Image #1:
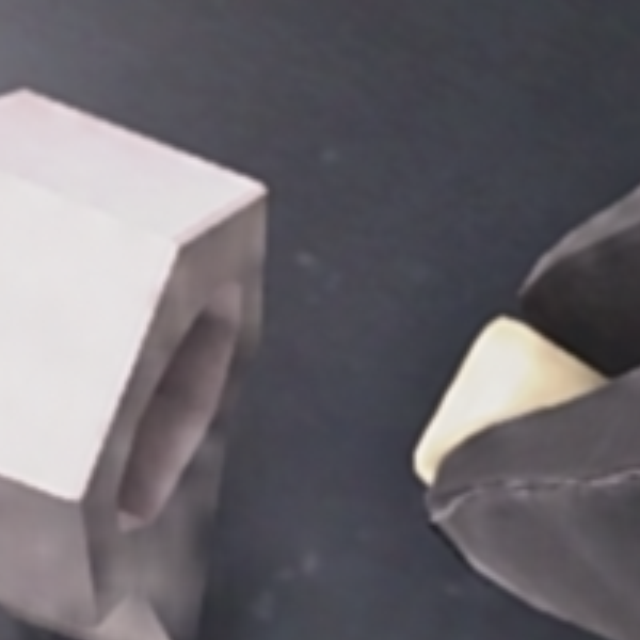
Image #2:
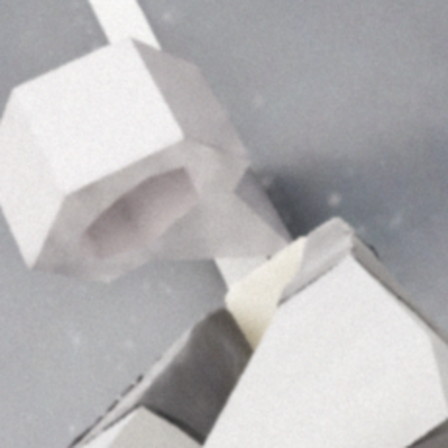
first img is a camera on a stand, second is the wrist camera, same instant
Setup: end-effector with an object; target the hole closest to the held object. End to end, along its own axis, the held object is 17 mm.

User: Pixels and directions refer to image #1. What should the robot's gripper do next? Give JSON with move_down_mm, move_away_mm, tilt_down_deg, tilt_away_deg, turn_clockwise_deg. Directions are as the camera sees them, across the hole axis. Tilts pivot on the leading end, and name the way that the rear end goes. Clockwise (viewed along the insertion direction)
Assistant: {"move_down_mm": 8.3, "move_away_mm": -8.8, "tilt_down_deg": -10, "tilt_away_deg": -9, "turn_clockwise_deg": 0}
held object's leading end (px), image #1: [452, 389]
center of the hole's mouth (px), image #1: [183, 408]
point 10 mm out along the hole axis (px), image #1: [319, 460]
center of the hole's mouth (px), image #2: [143, 214]
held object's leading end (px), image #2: [270, 261]
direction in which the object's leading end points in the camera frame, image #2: [-0.52, -0.82, 0.26]
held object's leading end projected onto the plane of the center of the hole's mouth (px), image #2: [215, 164]
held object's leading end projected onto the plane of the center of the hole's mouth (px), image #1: [250, 310]

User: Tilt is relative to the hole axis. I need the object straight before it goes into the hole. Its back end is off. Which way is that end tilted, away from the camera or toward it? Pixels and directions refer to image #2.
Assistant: Away from the camera.
